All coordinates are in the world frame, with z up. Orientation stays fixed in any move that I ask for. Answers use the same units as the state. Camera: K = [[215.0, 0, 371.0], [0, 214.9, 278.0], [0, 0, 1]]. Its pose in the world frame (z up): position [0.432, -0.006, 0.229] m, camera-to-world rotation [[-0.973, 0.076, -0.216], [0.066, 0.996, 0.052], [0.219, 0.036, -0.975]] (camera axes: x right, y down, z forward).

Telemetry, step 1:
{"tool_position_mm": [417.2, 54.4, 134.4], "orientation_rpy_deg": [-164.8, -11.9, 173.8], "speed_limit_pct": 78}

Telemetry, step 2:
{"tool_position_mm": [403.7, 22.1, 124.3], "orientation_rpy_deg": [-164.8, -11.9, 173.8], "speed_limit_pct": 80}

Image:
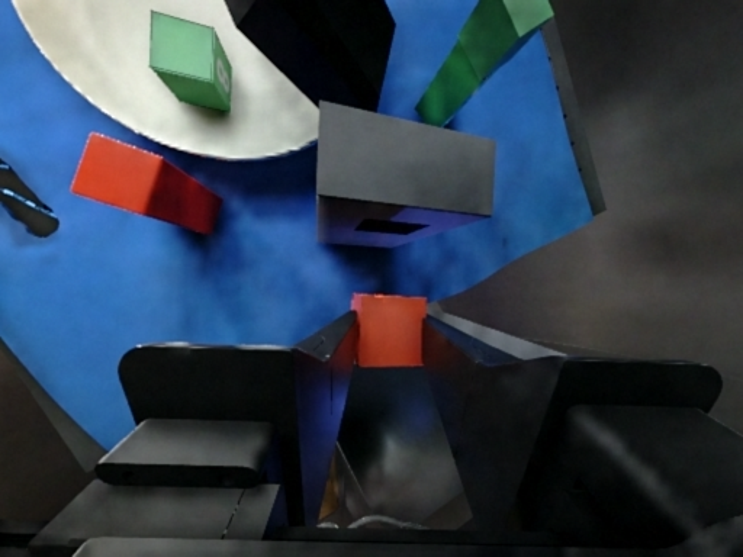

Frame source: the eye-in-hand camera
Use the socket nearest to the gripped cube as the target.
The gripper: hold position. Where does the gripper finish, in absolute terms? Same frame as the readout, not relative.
[403.7, 22.1, 124.3]
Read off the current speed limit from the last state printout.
80%
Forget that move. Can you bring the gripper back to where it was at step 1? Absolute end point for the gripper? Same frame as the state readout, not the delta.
[417.2, 54.4, 134.4]
